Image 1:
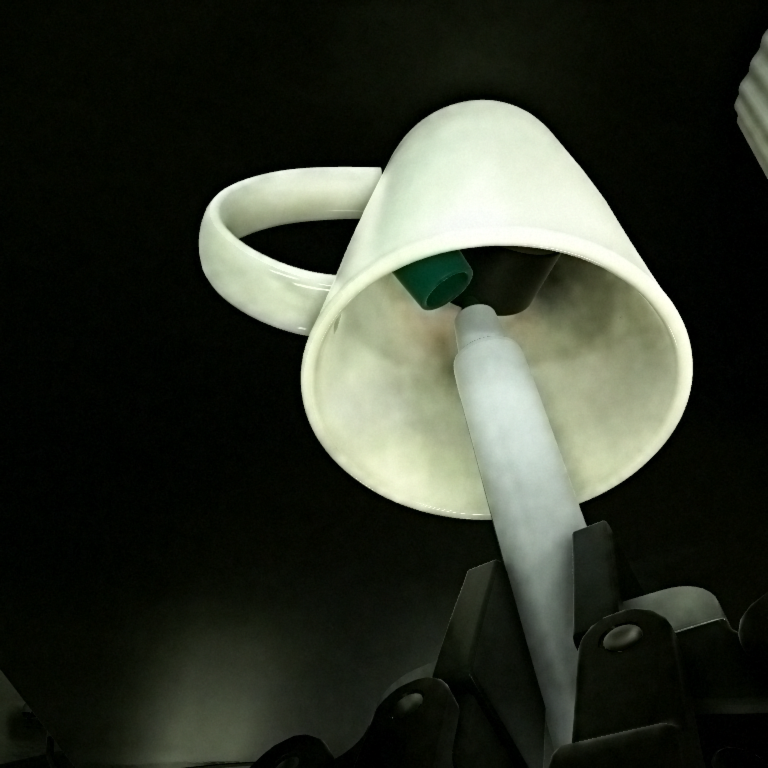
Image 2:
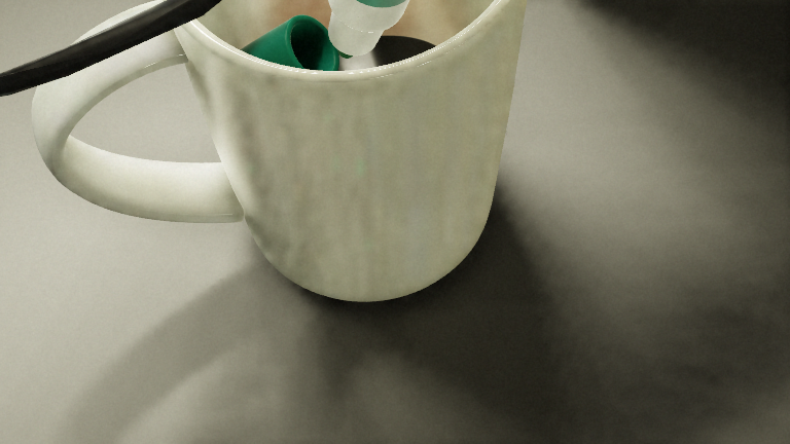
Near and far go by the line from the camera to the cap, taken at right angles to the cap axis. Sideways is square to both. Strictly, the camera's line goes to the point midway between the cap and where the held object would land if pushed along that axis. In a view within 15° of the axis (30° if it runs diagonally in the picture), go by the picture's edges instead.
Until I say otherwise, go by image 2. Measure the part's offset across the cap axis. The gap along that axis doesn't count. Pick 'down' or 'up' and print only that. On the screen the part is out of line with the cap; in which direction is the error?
down
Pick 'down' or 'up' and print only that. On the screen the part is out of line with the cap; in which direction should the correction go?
up
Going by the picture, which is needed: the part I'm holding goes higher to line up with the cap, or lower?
higher
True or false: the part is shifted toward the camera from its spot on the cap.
False
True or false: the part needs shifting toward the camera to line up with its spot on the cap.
True
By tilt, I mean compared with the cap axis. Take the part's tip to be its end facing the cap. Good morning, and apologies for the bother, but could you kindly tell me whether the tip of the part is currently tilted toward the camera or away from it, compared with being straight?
Away
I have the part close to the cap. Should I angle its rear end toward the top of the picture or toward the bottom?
Bottom
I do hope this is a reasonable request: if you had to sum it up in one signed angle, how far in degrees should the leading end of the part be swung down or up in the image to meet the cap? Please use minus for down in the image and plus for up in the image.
+20°
